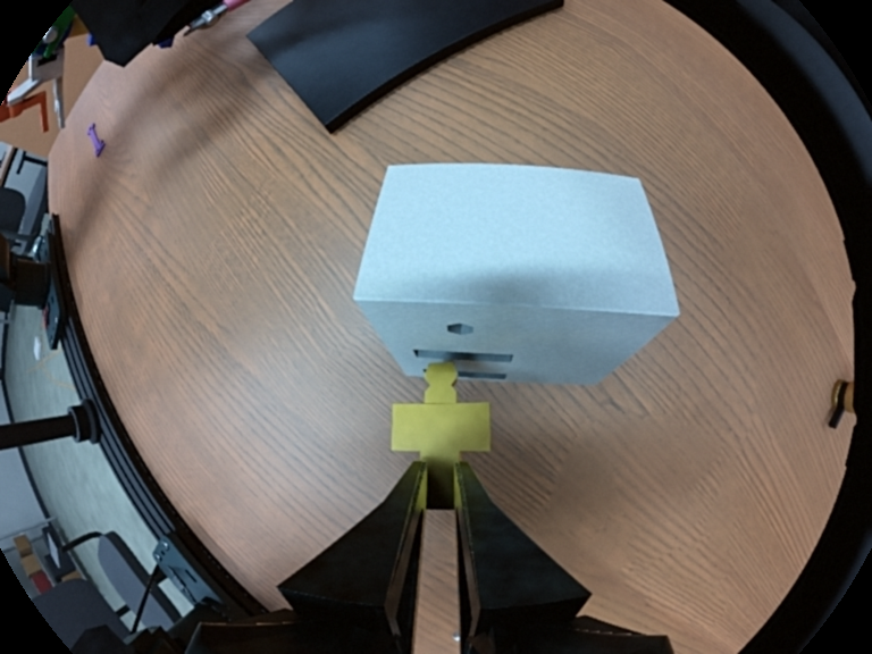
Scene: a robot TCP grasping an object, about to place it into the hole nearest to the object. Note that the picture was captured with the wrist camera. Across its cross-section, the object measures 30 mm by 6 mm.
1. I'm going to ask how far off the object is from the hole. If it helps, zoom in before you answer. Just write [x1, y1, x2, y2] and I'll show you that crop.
[330, 260, 580, 510]
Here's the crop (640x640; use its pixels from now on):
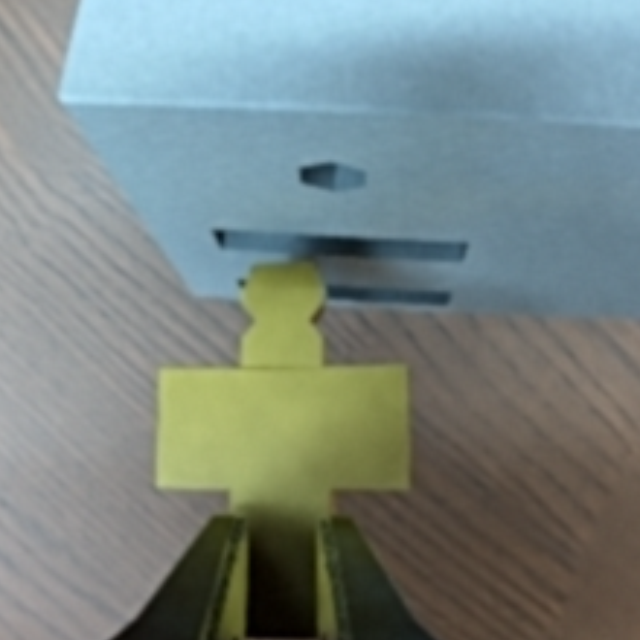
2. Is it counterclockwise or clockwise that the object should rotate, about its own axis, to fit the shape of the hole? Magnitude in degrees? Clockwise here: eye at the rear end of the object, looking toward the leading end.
Clockwise, 2°
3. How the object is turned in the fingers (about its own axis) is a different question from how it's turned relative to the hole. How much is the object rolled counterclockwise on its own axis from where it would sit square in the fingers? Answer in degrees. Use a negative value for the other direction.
7
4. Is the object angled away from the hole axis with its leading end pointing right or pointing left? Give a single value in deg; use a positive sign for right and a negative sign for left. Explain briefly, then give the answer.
Leading end at x=285, y=264
30 mm back along its center line: x=283, y=506
If it were straight, that would be at x=260, y=505
The difference has a component of 22.7 px right
At about 8.49 px/mm, that's 22.7 / 8.49 = 2.7 mm
Its rear end leans asin(2.7 / 30) = 5° that way, so its leading end points left
So: -5
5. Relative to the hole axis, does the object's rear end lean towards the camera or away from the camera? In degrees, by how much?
Away, 3°
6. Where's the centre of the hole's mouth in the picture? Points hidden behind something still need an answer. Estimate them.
x=339, y=246
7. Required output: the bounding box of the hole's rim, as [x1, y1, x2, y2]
[210, 228, 469, 262]
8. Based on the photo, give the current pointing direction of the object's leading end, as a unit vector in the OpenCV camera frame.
[0.01, -0.94, 0.34]
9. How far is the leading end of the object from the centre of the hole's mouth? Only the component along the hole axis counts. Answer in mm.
3.1 mm
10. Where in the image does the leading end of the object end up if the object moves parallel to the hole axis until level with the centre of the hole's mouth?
x=287, y=241
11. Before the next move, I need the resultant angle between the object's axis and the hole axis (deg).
6°
